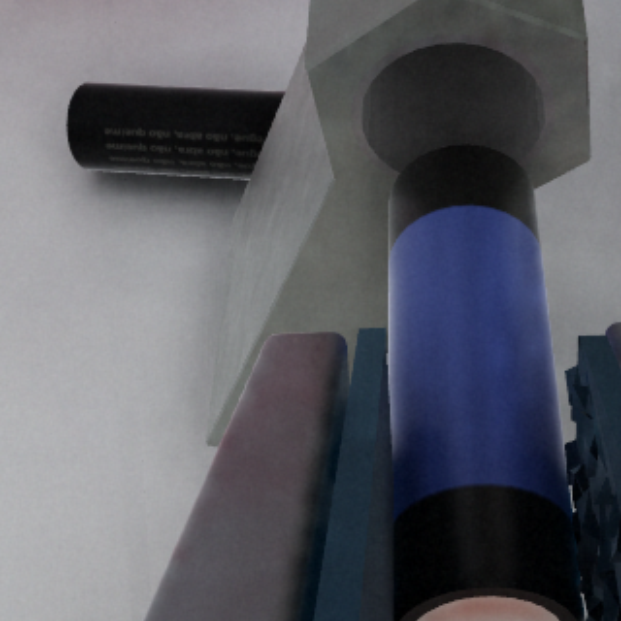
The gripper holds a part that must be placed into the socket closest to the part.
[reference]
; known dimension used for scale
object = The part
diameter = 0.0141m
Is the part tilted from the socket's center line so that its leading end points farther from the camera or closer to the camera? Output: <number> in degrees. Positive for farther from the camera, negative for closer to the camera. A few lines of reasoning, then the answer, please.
If it were straight, the part would be seen about 45° from end-on
It's seen about 39° from end-on
Its tail end leans 45 - 39 = 6° closer to the camera, so its leading end points farther from the camera
Final answer: 6
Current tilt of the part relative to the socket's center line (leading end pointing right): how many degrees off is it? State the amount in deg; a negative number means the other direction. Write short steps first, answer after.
Leading end at [461, 191]
30 mm back along its center line: [474, 422]
If it were straight, that would be at [469, 445]
The difference has a component of 5.6 px right
At about 12.08 px/mm, that's 5.6 / 12.08 = 0.5 mm
Its tail end leans asin(0.5 / 30) = 1° that way, so its leading end points left
Final answer: -1
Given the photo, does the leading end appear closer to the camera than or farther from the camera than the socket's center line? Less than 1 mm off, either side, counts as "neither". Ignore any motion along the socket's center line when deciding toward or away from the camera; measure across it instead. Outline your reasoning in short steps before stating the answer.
Leading end at [461, 191], socket at [453, 118]
Gap along the axis ≈ 4.0 mm
Pushed straight in, it lands at [460, 162]
Its miss has a component of 45.0 px farther from the camera
Scale that way ≈ 7.67 px/mm
Offset = 45.0 / 7.67 = 5.9 mm
Final answer: farther
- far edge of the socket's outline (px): [455, 184]
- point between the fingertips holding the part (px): [477, 448]
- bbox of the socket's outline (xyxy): [360, 43, 545, 184]
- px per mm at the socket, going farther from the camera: 8.0
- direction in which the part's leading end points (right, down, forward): [0.00, -0.74, 0.68]
